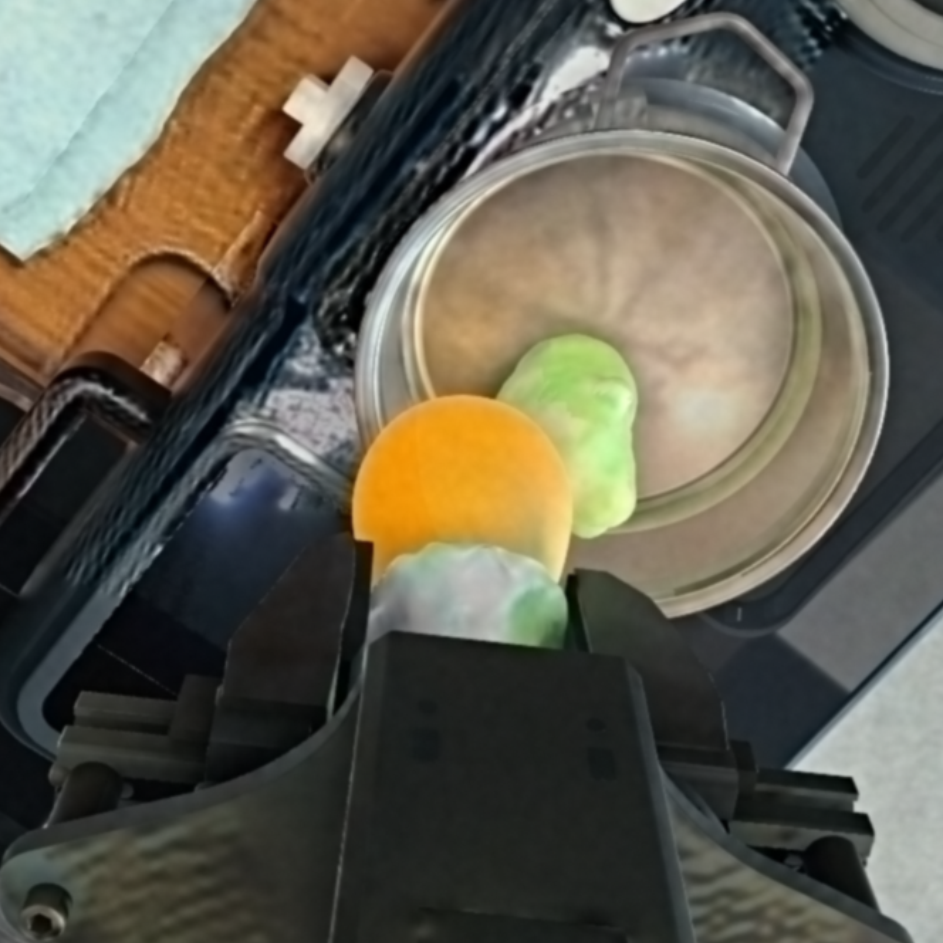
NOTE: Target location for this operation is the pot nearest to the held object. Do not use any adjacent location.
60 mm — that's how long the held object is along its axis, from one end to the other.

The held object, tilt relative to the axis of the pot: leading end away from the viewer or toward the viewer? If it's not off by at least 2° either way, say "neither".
neither
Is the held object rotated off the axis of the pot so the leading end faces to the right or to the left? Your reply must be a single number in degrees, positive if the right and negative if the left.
-1
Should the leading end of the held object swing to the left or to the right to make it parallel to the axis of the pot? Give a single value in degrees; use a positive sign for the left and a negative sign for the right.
-1
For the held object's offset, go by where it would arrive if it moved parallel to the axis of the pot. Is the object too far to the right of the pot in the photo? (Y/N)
N
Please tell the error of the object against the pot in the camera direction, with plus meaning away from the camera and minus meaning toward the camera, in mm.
+12.4 mm
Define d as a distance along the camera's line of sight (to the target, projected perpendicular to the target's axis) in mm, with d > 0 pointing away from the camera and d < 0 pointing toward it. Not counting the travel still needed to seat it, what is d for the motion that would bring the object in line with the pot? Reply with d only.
-12.4
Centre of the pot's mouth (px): (621, 391)
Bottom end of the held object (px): (462, 483)
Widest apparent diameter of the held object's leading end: 198 px
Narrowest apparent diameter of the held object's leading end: 177 px
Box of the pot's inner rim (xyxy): [369, 144, 874, 613]
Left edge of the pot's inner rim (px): (369, 412)
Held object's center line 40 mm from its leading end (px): (462, 607)
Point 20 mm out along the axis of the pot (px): (632, 437)
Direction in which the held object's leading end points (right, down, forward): [-0.01, -0.29, 0.96]
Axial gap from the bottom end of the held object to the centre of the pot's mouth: 7.6 mm
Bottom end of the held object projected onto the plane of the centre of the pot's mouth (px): (463, 464)
